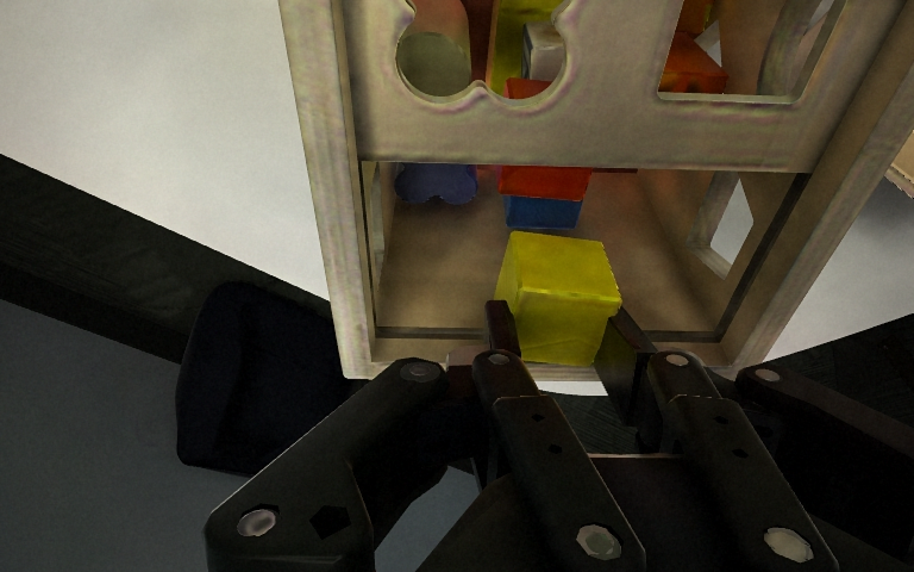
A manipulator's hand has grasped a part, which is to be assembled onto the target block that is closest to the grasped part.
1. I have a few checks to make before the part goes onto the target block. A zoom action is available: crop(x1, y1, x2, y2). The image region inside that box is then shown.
crop(410, 90, 670, 350)
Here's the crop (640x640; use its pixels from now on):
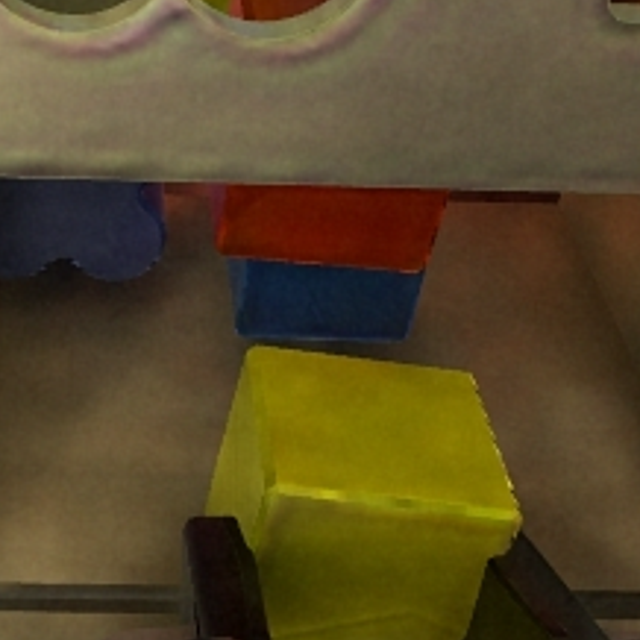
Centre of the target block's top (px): [336, 268]
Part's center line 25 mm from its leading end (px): [359, 577]
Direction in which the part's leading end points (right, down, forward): [0.00, -0.66, 0.75]

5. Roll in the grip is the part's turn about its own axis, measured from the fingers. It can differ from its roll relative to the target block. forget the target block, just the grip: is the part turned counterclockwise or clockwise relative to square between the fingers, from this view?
clockwise

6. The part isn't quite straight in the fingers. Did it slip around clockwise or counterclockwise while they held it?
It slipped around clockwise, 7 degrees.
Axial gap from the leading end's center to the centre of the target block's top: 44.5 mm
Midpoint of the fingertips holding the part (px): [342, 585]

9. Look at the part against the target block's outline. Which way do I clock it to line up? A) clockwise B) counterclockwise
B

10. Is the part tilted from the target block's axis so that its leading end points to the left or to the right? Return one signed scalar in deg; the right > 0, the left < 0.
0
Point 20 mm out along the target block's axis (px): [354, 342]
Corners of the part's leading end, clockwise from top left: [247, 340], [477, 369], [408, 535], [201, 512]

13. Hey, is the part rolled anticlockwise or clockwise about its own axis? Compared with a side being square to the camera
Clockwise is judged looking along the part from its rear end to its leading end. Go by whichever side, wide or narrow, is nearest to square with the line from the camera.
Clockwise

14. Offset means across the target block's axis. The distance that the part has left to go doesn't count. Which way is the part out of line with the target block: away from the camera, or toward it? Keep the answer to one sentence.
It is out of line toward the camera.

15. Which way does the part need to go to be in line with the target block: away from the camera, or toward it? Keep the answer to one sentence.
It needs to go away from the camera.

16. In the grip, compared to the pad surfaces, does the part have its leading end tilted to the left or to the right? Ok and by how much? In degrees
0°
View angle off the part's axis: 41°
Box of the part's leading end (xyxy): [201, 340, 477, 535]
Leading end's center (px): [333, 444]
